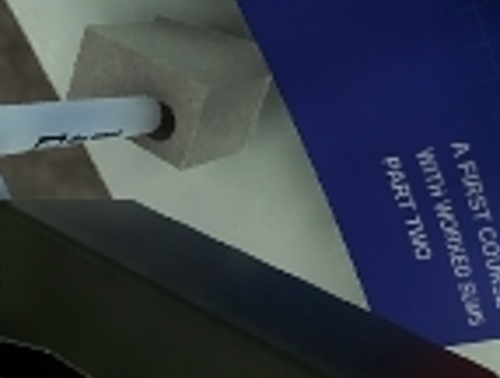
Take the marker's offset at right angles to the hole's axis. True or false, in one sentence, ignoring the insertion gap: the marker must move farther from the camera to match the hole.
False, it must not move farther from the camera.
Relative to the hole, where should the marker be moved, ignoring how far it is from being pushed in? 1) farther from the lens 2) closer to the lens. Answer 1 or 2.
2
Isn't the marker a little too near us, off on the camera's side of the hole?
No
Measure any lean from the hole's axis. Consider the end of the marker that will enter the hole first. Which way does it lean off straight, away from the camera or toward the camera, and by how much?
Away from the camera, 8°
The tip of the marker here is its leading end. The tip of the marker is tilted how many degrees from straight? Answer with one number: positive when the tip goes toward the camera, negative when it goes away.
-8°
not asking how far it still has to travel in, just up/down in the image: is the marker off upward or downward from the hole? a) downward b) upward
b
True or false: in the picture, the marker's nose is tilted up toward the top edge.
False
